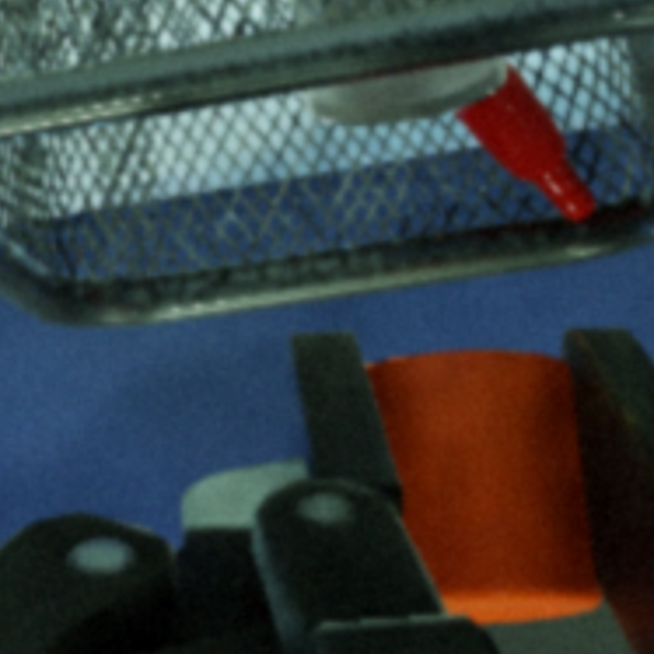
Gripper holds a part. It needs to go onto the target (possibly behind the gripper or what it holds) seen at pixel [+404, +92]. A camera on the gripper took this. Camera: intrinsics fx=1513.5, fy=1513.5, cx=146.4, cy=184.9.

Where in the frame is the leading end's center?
(450, 381)

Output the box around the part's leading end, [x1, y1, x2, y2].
[329, 348, 574, 408]

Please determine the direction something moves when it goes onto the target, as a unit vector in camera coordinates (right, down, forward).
[-0.10, -0.95, 0.29]

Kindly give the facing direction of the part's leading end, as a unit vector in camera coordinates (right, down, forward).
[-0.02, -0.93, 0.37]

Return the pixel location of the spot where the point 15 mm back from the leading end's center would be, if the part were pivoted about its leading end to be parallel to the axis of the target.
(472, 516)

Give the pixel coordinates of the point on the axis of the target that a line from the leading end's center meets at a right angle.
(449, 376)

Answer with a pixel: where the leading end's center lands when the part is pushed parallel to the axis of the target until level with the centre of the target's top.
(406, 103)

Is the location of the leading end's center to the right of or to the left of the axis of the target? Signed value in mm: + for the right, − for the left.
0

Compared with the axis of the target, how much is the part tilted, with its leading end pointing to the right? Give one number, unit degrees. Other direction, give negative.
3

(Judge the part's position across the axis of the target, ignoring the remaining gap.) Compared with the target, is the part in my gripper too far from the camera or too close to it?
It's too far from the camera.

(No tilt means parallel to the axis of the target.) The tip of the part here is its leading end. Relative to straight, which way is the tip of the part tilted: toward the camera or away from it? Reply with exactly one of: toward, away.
away

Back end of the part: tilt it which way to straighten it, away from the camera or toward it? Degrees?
Away from the camera, 5°

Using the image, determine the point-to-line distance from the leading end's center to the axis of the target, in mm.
4 mm
